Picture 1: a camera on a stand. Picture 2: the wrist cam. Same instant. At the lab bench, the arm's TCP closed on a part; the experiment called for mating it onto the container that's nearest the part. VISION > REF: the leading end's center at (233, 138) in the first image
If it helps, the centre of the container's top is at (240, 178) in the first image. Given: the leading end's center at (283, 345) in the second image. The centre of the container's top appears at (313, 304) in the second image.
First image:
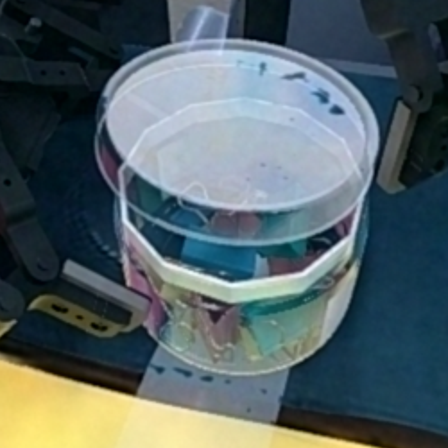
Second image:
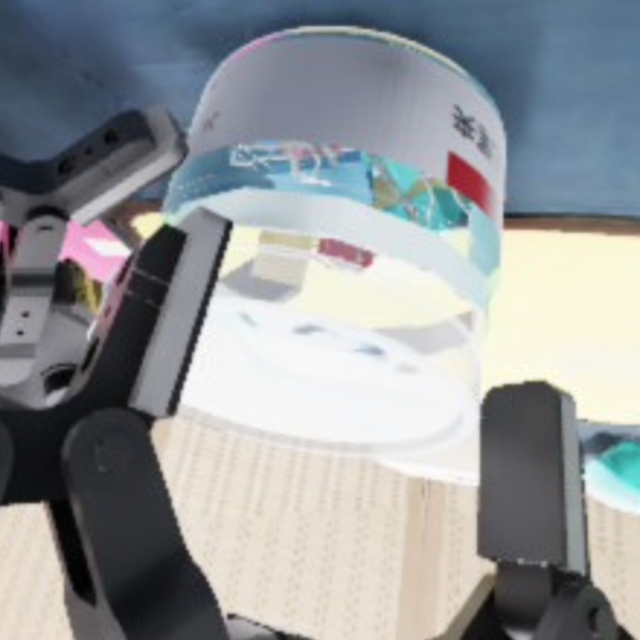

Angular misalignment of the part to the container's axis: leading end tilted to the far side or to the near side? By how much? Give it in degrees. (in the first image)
5.5° to the near side
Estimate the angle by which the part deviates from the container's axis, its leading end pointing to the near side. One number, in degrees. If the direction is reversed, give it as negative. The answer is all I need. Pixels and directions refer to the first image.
5.5
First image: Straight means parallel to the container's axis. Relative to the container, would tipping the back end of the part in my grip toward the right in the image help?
No
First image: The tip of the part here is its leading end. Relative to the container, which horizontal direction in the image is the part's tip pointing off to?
Left
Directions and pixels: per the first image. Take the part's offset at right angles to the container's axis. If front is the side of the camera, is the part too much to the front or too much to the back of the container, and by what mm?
Too much to the back, 6.7 mm.
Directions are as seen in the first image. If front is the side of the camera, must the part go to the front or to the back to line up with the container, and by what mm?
To the front, 6.7 mm.
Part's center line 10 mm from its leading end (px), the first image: (235, 117)
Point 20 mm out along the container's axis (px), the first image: (241, 141)
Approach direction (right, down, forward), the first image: [0.05, 0.71, 0.70]
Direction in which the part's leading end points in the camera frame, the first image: [-0.05, 0.77, 0.63]
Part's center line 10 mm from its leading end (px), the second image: (276, 380)
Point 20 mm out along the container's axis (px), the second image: (300, 372)
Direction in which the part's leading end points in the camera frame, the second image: [0.20, -0.77, 0.61]
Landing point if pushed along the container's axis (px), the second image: (294, 294)
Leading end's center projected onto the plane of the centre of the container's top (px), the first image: (232, 165)
